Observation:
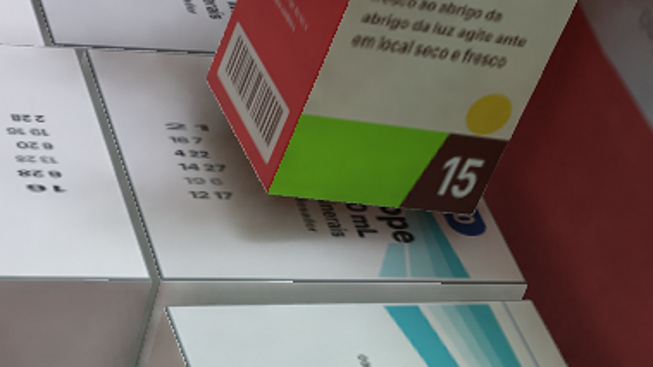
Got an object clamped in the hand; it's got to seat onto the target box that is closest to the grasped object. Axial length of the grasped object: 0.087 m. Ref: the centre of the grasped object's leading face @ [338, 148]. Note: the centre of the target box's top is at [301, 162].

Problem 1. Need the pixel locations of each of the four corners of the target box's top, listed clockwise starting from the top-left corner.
[81, 46], [419, 64], [531, 284], [159, 280]
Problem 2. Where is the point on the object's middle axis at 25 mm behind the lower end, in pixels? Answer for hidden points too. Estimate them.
[392, 24]
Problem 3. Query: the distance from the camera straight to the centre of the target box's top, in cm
37.8 cm
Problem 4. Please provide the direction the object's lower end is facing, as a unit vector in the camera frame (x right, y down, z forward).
[-0.37, 0.79, 0.49]
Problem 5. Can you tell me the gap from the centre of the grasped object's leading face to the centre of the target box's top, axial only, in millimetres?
6.8 mm
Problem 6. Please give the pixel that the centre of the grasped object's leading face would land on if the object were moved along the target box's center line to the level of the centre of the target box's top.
[327, 179]
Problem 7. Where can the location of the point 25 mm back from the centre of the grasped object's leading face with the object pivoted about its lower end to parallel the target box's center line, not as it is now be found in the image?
[377, 27]
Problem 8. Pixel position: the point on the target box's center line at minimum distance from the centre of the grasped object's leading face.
[311, 131]
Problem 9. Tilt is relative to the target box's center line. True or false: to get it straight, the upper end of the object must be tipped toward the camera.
True
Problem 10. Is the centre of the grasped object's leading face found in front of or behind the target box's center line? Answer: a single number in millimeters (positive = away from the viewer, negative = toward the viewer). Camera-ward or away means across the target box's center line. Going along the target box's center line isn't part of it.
-2.3
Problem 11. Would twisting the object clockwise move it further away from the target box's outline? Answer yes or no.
No
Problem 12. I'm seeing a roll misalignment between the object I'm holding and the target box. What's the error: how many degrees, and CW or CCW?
3° CCW
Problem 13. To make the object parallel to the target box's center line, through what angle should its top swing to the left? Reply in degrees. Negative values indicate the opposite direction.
5
